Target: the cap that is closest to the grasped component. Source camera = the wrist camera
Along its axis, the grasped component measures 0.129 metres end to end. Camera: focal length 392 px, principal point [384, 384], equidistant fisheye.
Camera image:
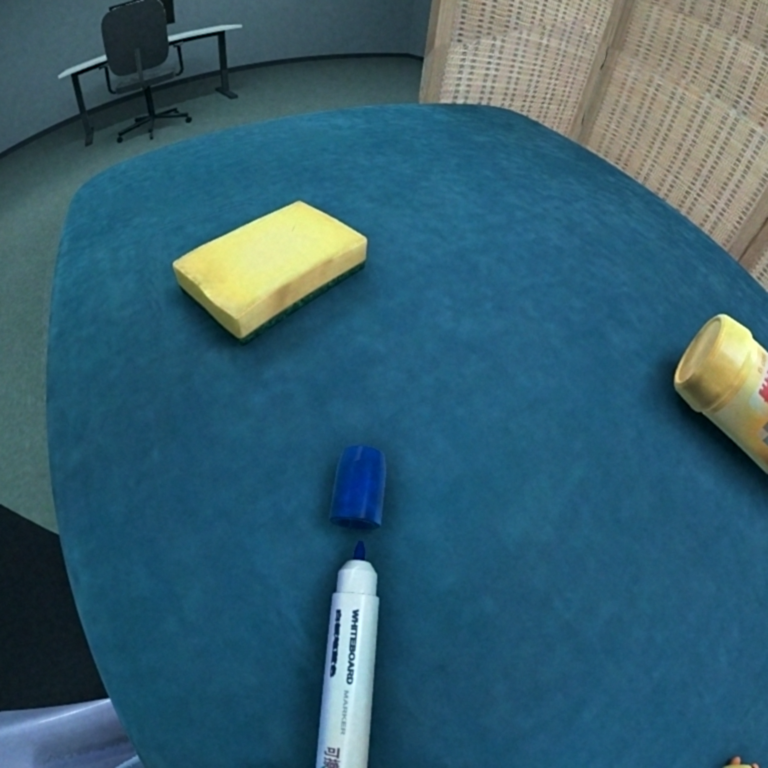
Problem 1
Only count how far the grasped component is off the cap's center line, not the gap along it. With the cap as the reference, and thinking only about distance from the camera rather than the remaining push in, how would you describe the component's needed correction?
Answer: Further from the camera
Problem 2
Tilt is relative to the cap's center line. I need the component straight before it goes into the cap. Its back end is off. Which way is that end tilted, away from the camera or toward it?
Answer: Toward the camera.
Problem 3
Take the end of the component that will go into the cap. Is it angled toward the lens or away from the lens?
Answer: Away from the lens
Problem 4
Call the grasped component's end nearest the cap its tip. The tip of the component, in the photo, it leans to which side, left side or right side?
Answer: left
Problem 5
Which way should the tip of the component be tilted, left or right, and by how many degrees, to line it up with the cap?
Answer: Right, 2 degrees
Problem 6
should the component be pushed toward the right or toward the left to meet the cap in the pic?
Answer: toward the left
